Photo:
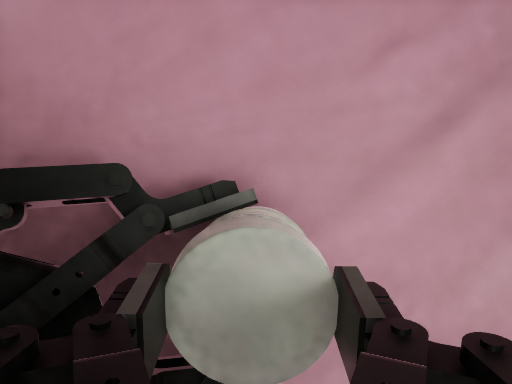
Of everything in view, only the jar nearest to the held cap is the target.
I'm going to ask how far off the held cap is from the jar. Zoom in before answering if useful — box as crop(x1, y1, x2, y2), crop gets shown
crop(120, 144, 360, 384)
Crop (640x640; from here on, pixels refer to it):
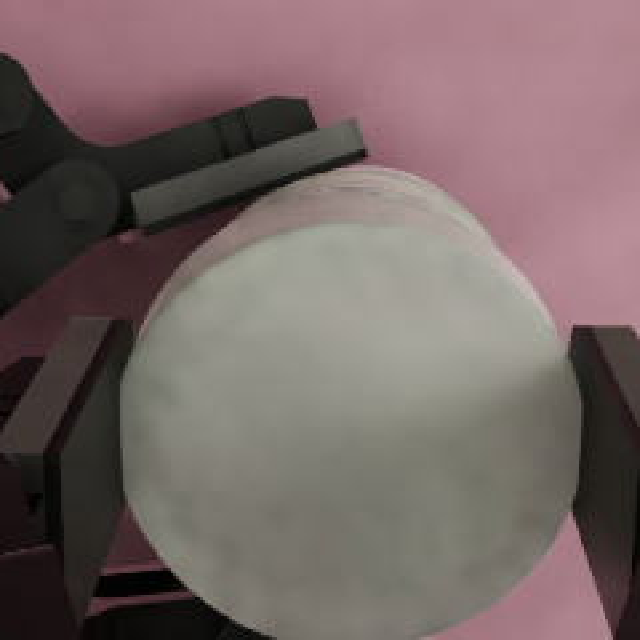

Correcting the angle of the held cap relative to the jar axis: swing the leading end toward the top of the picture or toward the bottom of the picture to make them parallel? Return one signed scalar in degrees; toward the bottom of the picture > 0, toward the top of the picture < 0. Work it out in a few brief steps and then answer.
Leading end at x=348, y=396
10 mm back along its center line: x=346, y=434
If it were straight, that would be at x=348, y=414
The difference has a component of 20.7 px toward the bottom of the picture
At about 8.5 px/mm, that's 20.7 / 8.5 = 2.4 mm
Its tail end leans asin(2.4 / 10) = 14° that way, so its leading end points toward the top of the picture
So: 14

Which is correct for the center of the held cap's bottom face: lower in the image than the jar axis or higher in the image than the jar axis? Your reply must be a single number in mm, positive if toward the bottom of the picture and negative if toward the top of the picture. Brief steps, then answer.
Leading end at x=348, y=396, jar at x=349, y=356
Gap along the axis ≈ 8.3 mm
Pushed straight on, it lands at x=348, y=383
Its miss has a component of 27.2 px toward the bottom of the picture
Scale that way ≈ 7.57 px/mm
Offset = 27.2 / 7.57 = 3.6 mm
So: 3.6
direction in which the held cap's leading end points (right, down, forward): [0.01, -0.24, 0.97]
